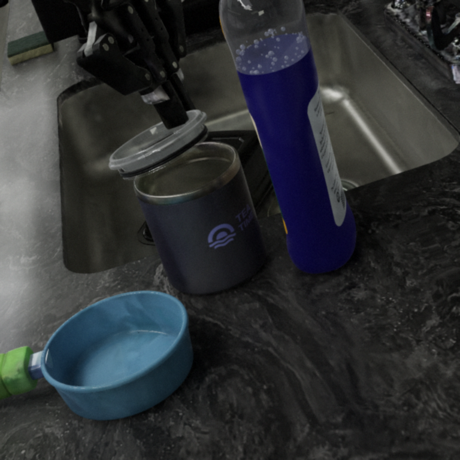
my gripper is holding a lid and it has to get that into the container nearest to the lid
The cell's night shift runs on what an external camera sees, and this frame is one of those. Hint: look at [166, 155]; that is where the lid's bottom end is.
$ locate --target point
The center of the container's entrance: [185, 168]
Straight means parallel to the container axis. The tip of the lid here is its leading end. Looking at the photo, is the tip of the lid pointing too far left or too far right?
It's pointing too far right.
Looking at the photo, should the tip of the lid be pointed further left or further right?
It should be pointed further left.
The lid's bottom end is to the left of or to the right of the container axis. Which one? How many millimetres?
Left, 11.3 mm
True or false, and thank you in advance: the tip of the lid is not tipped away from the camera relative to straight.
True
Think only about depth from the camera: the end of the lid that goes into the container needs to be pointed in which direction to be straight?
Away from the camera
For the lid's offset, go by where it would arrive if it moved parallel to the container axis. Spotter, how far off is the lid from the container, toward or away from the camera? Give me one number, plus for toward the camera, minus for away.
+3.1 mm
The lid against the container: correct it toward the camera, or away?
away
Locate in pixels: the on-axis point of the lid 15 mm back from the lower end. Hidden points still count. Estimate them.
[157, 139]
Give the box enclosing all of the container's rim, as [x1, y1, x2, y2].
[136, 143, 233, 194]
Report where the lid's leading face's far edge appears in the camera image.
[164, 145]
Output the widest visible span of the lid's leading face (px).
96 px
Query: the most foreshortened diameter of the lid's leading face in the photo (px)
19 px
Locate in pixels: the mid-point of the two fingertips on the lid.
[181, 120]
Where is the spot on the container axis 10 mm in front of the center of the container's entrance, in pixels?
[181, 157]
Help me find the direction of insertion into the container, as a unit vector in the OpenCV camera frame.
[0.27, 0.83, 0.49]
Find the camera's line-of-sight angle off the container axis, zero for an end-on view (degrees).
65 degrees
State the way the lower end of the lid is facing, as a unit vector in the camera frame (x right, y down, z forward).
[0.46, 0.84, 0.29]
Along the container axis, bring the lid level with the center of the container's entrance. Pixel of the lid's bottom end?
[172, 174]
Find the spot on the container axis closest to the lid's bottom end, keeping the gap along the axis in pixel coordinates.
[178, 149]
